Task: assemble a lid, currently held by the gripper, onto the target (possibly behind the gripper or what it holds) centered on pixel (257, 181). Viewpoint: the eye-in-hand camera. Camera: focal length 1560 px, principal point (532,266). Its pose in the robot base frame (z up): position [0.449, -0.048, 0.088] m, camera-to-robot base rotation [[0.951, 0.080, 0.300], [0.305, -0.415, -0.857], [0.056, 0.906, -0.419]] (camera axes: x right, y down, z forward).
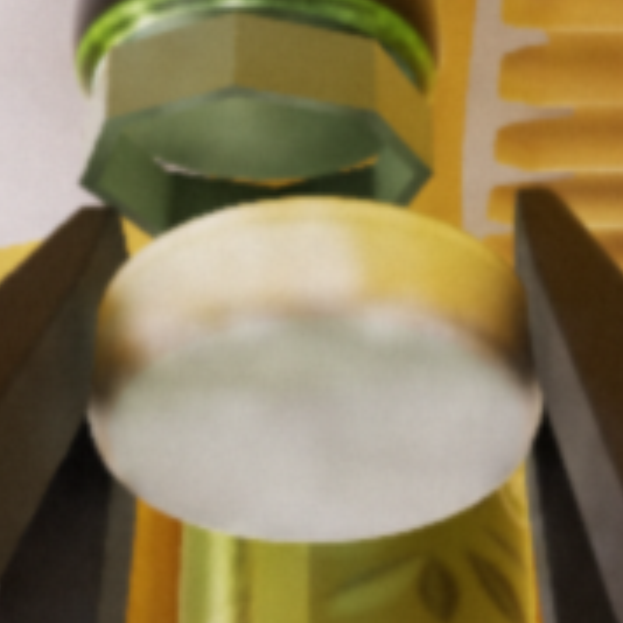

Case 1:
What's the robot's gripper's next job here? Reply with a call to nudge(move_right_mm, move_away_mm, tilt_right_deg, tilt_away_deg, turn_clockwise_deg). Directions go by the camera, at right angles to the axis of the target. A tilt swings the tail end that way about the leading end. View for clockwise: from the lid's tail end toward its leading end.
nudge(-4.8, -0.4, 0, 14, 0)
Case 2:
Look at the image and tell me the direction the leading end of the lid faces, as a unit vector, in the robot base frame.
[0.04, -0.23, -0.97]
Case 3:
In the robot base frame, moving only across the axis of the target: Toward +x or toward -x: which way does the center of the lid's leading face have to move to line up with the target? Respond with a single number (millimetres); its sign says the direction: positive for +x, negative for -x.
-5
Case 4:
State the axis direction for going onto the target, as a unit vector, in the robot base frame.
[0.00, 0.00, -1.00]
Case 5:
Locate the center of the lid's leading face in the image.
(319,336)
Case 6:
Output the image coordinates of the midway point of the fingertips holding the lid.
(324,257)
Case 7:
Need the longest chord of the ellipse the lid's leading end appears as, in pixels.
437
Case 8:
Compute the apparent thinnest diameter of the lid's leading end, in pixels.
257
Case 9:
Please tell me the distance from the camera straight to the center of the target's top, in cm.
12.4 cm
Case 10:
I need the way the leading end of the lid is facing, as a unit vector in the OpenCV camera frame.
[-0.08, -0.78, 0.62]
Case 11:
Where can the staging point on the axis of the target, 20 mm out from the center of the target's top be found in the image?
(252,424)
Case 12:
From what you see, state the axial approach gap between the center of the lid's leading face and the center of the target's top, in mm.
13
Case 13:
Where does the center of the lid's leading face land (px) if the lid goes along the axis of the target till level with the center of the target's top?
(319,185)
